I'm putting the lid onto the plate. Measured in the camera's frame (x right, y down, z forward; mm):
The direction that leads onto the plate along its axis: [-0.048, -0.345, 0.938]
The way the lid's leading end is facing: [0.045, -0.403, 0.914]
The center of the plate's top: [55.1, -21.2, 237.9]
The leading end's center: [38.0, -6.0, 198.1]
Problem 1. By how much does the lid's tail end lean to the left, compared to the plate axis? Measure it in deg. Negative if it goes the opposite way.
5

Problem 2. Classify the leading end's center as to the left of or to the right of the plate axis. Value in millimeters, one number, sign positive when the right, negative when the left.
-19

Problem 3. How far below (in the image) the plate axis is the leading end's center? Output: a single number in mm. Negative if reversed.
1

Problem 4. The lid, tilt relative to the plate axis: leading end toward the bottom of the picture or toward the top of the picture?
Up
